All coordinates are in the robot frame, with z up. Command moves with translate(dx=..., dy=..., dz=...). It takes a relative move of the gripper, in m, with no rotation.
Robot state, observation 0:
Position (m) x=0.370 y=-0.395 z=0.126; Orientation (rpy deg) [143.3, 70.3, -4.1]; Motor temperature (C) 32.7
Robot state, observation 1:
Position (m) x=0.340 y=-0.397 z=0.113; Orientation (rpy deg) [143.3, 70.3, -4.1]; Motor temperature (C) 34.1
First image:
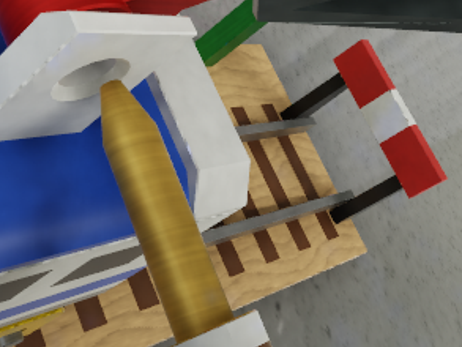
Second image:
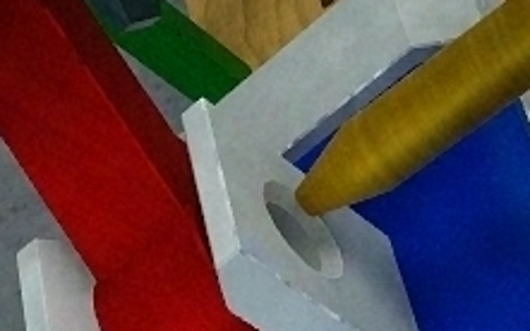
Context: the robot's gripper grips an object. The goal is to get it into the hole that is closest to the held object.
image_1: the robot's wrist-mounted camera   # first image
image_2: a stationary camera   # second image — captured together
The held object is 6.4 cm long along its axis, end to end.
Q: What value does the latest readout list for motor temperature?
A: 34.1 C

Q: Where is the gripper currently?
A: x=0.340 y=-0.397 z=0.113

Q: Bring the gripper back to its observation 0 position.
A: translate(dx=0.030, dy=0.002, dz=0.013)
